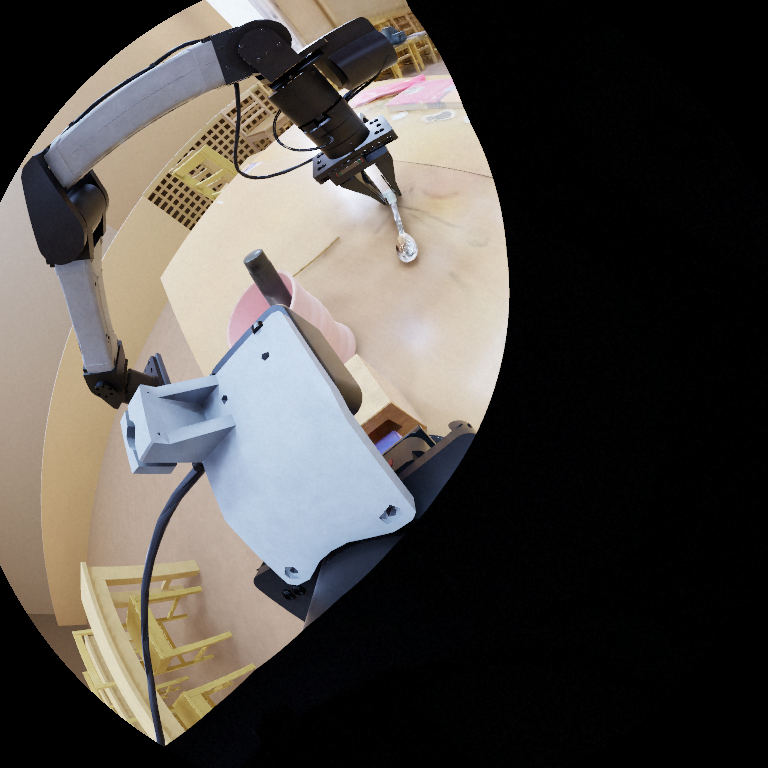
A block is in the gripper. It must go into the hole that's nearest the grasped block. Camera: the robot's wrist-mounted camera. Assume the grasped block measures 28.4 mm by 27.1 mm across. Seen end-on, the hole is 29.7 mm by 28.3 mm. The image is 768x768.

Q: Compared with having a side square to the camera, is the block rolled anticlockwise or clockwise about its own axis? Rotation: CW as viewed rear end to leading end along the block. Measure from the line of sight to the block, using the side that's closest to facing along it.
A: anticlockwise
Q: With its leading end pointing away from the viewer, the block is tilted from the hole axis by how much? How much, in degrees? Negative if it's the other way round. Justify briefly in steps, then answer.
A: If it were straight, the block would be seen about 73° from end-on
It's seen about 68° from end-on
Its rear end leans 73 - 68 = 5° toward the viewer, so its leading end points away from the viewer
=> 5
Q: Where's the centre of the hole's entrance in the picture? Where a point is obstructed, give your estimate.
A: [379, 436]
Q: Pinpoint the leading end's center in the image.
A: [384, 446]
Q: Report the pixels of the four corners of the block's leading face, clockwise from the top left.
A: [359, 454], [393, 429], [407, 439], [377, 462]
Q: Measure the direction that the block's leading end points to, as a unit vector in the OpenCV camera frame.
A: [-0.49, -0.68, 0.54]
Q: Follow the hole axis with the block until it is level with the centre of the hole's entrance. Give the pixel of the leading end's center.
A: [379, 439]
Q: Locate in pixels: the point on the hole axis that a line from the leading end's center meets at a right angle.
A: [384, 444]
